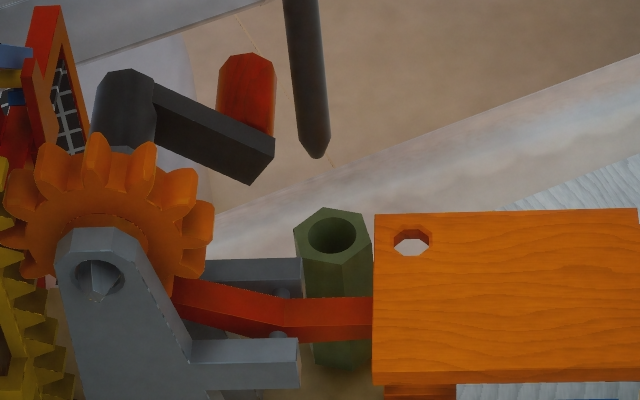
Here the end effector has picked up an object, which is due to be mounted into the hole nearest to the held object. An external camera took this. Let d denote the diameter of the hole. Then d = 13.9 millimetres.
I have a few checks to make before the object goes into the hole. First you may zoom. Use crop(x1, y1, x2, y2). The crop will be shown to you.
crop(160, 30, 450, 320)
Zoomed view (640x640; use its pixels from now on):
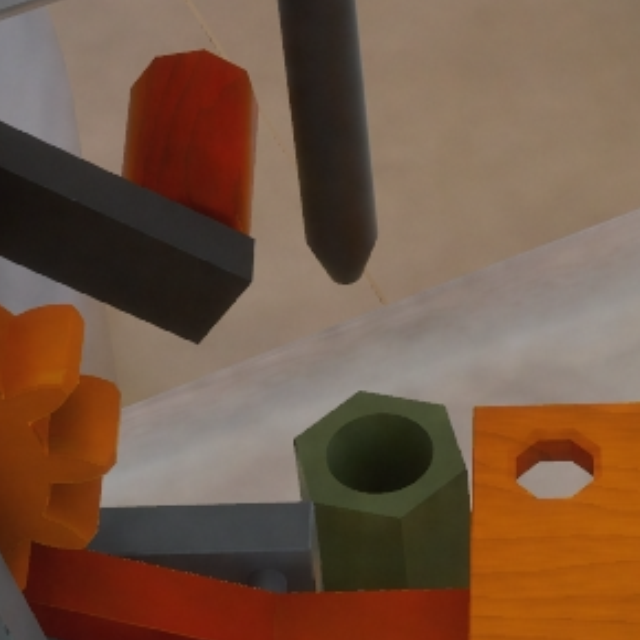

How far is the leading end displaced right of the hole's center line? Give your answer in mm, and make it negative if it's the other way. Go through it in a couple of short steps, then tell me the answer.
Leading end at [346, 274], hole at [379, 453]
Gap along the axis ≈ 28.6 mm
Pushed straight in, it lands at [363, 430]
Its miss has a component of 13.7 px left
Scale that way ≈ 7.76 px/mm
Offset = 13.7 / 7.76 = 1.8 mm
=> -1.8

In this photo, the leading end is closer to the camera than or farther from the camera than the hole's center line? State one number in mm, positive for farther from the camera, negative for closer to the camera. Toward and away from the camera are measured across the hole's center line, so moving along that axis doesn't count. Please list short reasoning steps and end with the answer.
Leading end at [346, 274], hole at [379, 453]
Gap along the axis ≈ 28.6 mm
Pushed straight in, it lands at [363, 430]
Its miss has a component of 24.6 px farther from the camera
Scale that way ≈ 5.73 px/mm
Offset = 24.6 / 5.73 = 4.3 mm
=> +4.3
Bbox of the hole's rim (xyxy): [325, 413, 433, 493]
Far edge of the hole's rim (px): [375, 413]
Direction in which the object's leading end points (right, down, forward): [0.07, 0.69, 0.72]
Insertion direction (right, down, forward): [0.08, 0.68, 0.73]
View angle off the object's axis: 45 degrees
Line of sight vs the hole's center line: 42 degrees
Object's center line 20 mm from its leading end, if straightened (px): [333, 156]
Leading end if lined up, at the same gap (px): [363, 297]
